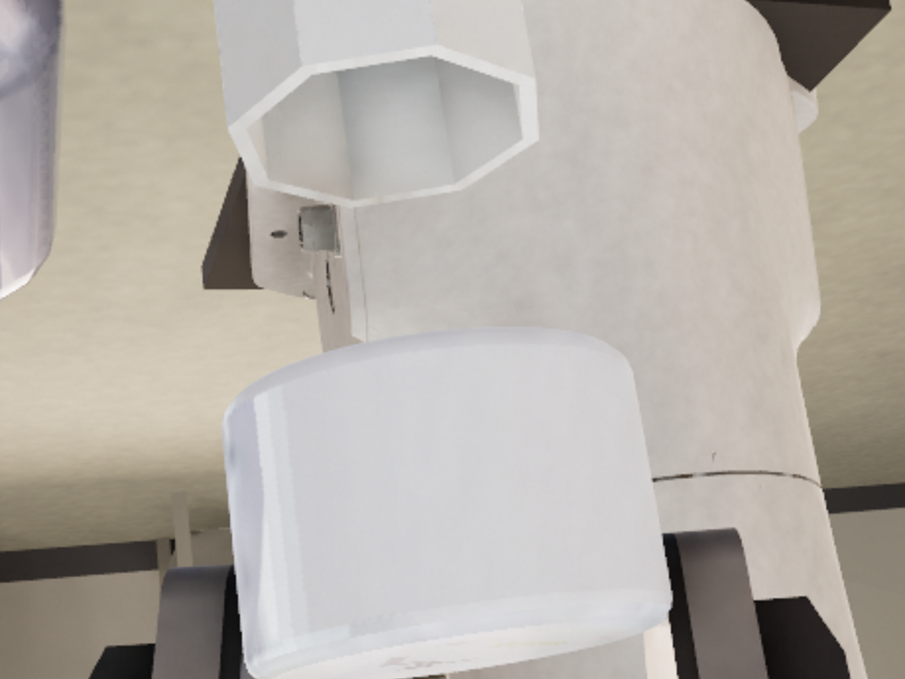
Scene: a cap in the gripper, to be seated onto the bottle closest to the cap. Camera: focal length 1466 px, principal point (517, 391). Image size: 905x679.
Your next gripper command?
Swing the cap's rear end 3° closer to the camera, pivoting on its leading end. Then slide it straight on.
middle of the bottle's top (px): (392, 135)
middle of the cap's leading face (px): (427, 388)
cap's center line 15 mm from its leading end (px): (452, 571)
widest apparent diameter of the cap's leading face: 412 px
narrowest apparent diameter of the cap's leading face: 111 px
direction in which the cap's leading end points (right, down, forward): [-0.15, -0.95, 0.26]
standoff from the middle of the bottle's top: 23.1 mm
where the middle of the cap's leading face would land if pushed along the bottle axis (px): (391, 134)
